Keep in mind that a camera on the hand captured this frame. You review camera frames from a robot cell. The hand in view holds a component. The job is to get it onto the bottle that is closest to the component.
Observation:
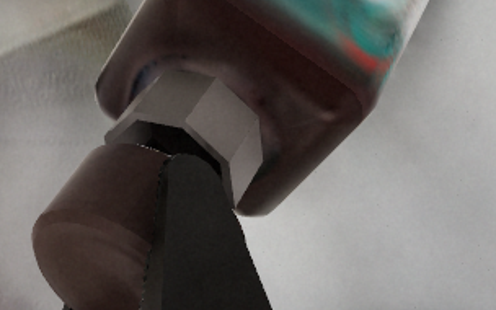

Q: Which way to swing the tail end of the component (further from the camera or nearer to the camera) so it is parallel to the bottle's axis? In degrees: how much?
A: nearer, 6°
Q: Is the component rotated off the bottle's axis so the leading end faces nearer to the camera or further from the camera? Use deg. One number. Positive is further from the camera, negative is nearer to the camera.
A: -6
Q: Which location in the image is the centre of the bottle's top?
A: (168, 171)
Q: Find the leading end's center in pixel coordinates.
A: (161, 211)
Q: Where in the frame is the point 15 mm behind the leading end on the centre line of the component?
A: (111, 288)
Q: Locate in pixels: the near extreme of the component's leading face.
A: (193, 165)
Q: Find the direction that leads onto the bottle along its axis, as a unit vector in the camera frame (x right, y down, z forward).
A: [0.52, -0.51, 0.69]
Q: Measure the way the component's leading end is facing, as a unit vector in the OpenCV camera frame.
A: [0.54, -0.58, 0.62]
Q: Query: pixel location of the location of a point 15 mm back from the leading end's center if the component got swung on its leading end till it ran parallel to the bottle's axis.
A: (113, 282)
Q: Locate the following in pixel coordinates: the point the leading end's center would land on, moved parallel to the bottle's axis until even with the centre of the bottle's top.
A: (181, 181)
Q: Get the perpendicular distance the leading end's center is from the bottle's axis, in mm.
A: 2.5 mm
